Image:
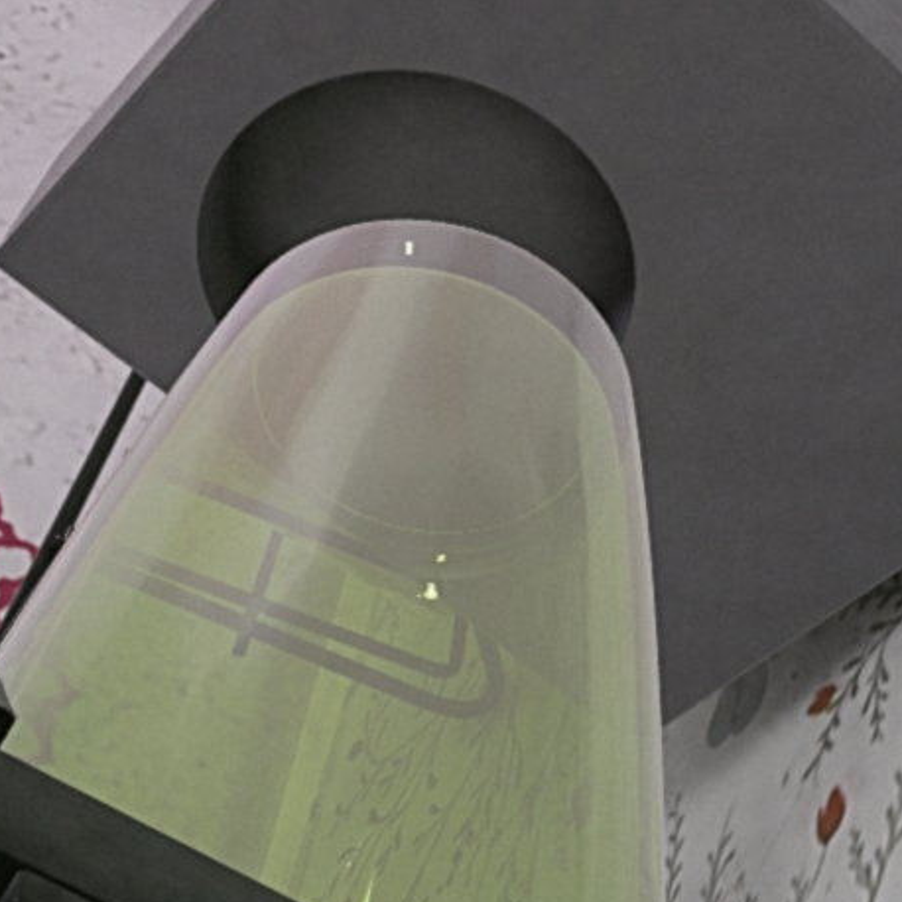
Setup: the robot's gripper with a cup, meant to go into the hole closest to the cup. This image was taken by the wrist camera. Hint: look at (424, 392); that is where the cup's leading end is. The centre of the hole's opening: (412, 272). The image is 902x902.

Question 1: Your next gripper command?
Move the cup 7 mm left. Then slide it straight in.
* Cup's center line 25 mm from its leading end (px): (396, 501)
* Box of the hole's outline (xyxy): [197, 69, 635, 450]
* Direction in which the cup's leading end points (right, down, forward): [0.16, -0.57, 0.81]
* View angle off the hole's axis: 33°
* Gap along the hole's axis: 29 mm
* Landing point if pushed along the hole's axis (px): (453, 286)
